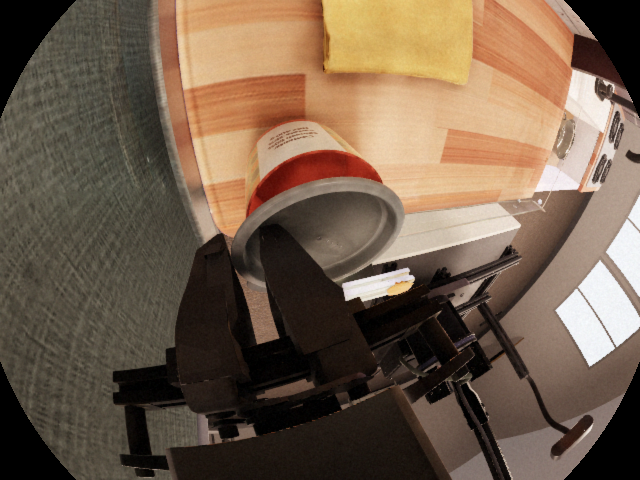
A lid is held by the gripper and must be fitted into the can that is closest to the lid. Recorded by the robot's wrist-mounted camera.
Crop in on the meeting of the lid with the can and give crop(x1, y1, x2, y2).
crop(150, 80, 430, 360)
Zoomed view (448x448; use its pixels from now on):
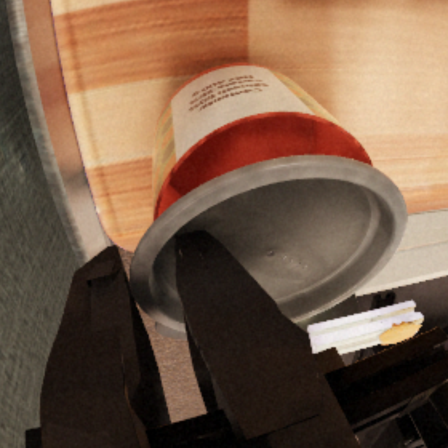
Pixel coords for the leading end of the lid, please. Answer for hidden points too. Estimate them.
(269, 249)
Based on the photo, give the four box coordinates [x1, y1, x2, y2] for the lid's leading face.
[151, 159, 376, 307]
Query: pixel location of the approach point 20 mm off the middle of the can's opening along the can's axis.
(294, 273)
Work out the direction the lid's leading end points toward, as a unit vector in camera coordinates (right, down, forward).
[-0.27, -0.80, 0.54]
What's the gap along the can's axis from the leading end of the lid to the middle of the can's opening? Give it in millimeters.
12.9 mm
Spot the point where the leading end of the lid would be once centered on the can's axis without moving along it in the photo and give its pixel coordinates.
(285, 254)
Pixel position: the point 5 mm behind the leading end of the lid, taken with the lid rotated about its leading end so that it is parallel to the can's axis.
(275, 263)
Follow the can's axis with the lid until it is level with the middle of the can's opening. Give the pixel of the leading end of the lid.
(257, 218)
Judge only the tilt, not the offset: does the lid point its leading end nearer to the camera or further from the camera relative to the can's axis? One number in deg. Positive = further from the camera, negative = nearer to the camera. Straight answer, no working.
-13
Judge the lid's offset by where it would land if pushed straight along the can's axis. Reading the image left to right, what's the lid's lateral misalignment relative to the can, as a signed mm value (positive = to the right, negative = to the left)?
-3.2 mm
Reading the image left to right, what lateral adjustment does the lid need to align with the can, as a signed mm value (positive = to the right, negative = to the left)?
+3.2 mm
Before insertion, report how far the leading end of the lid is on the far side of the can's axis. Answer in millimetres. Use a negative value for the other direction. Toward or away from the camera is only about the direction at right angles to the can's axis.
-3.6
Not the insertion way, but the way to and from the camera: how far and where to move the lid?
3.6 mm farther from the camera
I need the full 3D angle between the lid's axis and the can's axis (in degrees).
13°
